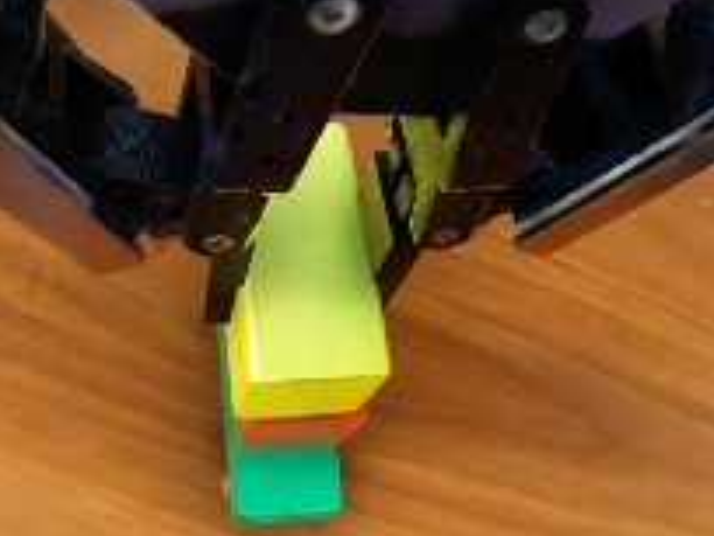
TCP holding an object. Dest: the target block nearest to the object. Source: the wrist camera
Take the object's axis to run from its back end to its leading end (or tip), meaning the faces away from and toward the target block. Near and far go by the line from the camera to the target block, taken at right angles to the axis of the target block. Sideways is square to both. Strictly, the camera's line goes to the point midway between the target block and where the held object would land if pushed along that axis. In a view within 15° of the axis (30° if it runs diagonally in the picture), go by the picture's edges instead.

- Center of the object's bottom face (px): (282, 295)
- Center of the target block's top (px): (299, 299)
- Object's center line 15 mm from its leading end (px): (292, 268)
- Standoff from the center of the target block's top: 1.6 mm
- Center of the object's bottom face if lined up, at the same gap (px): (300, 296)
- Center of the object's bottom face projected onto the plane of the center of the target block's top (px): (281, 298)
